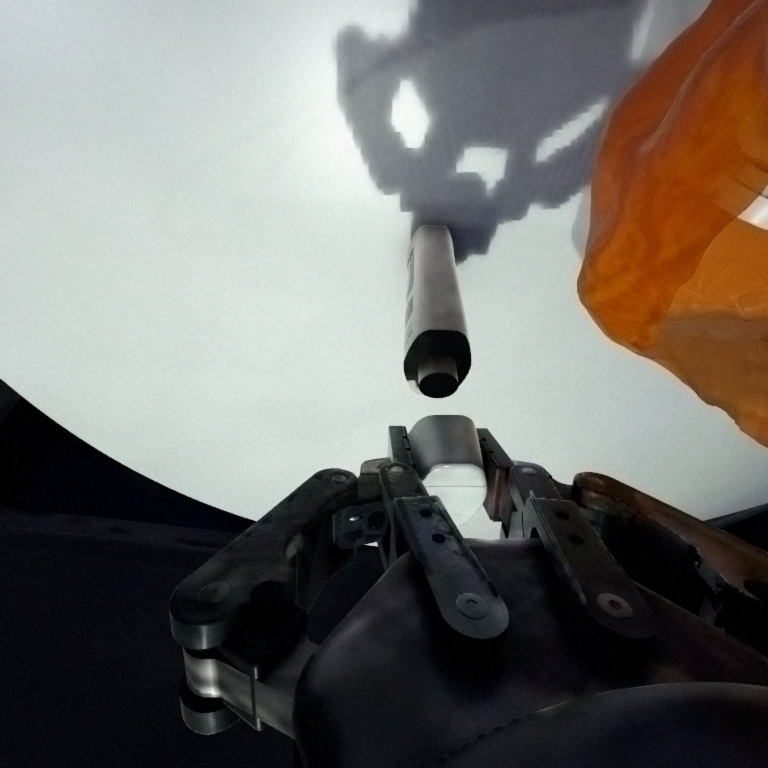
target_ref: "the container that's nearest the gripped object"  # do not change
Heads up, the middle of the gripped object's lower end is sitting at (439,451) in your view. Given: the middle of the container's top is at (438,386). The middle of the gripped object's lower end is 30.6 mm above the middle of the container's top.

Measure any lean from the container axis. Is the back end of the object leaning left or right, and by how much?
Right, 4°

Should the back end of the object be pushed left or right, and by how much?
Left, 4°

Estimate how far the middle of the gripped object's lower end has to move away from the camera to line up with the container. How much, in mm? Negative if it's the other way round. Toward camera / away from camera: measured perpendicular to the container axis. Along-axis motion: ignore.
-5.7

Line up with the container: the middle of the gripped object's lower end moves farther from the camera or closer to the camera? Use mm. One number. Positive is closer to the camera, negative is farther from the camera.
5.7

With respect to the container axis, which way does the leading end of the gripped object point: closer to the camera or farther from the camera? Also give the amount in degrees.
farther, 5°

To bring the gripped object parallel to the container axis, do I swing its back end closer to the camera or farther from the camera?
farther

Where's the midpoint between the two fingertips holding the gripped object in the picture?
(435,448)

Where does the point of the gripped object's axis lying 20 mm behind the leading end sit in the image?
(446,494)

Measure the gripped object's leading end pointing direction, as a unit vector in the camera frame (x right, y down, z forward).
[-0.03, -0.69, 0.72]

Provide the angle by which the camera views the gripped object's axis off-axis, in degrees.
54°

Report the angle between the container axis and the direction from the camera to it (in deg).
50°

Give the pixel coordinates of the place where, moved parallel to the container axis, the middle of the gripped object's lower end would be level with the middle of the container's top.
(435,394)

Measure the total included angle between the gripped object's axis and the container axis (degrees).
7°
